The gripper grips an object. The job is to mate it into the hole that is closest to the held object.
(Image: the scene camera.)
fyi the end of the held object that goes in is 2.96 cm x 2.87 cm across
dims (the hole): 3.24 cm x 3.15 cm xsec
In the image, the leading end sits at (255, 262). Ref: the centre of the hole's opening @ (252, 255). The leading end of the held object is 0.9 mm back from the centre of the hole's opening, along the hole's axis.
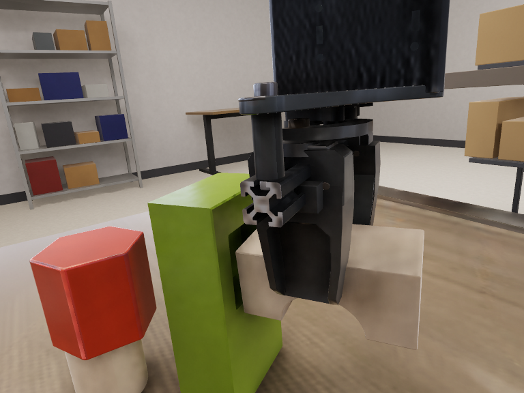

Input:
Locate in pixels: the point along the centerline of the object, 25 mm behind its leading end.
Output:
(313, 271)
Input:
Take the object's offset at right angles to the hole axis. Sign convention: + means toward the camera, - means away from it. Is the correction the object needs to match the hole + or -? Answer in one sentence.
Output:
The correction is +.
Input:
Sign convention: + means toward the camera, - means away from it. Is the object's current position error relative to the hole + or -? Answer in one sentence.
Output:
The error is -.
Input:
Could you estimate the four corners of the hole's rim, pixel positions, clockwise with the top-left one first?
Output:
(228, 235), (266, 207), (270, 271), (236, 310)
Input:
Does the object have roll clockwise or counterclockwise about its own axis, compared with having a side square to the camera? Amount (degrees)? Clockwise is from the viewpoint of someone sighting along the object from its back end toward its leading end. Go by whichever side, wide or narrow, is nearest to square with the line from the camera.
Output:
36 deg counterclockwise
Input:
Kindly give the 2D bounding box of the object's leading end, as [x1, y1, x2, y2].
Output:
[232, 216, 272, 313]
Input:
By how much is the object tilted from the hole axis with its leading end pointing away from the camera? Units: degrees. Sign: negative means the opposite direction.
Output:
0
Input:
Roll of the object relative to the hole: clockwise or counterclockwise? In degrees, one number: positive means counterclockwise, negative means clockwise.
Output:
+6
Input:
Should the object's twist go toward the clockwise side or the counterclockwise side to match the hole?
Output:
clockwise
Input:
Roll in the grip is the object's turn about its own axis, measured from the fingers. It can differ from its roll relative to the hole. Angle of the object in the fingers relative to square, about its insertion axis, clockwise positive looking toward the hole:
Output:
-7°
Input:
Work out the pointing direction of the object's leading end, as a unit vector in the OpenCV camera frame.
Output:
[-0.90, -0.05, 0.43]
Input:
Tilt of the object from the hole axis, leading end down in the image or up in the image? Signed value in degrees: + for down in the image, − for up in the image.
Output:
+1
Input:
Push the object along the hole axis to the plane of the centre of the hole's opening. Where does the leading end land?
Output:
(253, 262)
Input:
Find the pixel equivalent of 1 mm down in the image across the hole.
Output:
2.5
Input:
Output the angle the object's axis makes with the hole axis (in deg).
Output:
1
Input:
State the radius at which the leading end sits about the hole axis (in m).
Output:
0.0034
